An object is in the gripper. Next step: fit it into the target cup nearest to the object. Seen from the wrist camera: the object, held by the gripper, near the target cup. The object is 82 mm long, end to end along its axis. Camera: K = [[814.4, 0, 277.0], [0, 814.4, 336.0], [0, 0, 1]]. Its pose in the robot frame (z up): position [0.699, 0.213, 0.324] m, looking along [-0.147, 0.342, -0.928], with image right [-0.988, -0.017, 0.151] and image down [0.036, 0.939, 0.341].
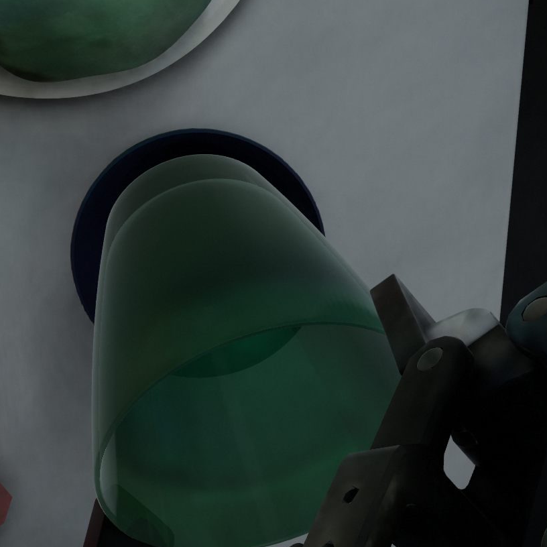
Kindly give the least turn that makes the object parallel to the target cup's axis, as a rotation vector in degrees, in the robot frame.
[24, 10, 0]
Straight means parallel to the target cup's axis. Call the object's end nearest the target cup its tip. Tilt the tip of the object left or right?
Right
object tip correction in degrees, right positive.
10
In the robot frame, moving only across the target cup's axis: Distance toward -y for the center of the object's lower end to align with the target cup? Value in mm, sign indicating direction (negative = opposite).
-11.9
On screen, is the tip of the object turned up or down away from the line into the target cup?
up
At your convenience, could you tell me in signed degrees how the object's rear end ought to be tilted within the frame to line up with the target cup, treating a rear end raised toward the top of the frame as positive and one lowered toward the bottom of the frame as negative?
+24°
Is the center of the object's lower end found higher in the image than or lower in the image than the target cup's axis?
higher
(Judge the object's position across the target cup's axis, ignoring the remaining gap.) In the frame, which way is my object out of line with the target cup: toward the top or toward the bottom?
top
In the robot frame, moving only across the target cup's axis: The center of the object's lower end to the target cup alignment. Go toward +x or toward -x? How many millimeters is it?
3.0 mm -x
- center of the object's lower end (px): (193, 229)
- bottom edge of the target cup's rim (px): (205, 373)
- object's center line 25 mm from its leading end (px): (215, 284)
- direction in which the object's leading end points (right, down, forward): [-0.30, -0.68, 0.67]
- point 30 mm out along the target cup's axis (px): (208, 286)
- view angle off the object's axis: 39°
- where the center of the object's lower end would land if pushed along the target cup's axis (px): (191, 221)
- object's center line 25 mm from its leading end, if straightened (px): (198, 250)
